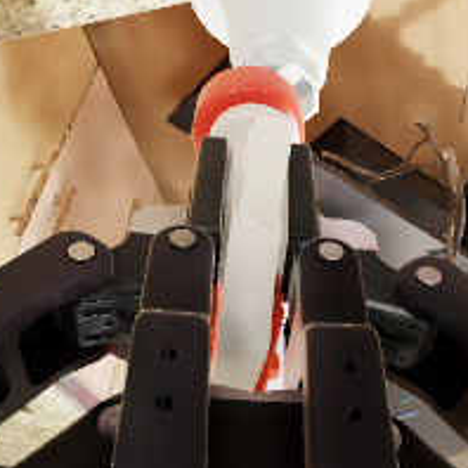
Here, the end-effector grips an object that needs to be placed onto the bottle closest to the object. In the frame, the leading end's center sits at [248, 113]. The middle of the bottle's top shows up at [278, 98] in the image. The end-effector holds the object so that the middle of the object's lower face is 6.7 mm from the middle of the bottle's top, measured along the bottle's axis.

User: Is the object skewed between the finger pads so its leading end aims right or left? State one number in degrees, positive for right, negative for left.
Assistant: -1
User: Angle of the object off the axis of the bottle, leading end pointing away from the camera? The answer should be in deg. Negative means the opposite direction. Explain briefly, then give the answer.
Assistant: If it were straight, the object would be seen about 38° from end-on
It's seen about 27° from end-on
Its rear end leans 38 - 27 = 11° toward the camera, so its leading end points away from the camera
Answer: 11
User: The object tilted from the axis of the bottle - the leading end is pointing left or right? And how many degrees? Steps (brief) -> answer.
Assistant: Leading end at [248, 113]
50 mm back along its center line: [248, 207]
If it were straight, that would be at [238, 236]
The difference has a component of 9.4 px right
At about 4.12 px/mm, that's 9.4 / 4.12 = 2.3 mm
Its rear end leans asin(2.3 / 50) = 3° that way, so its leading end points left
Answer: left, 3°
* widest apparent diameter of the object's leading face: 105 px
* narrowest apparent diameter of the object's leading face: 93 px
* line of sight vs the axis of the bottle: 37°
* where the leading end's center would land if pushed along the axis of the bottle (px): [249, 101]
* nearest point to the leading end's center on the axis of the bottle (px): [278, 111]
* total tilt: 12°
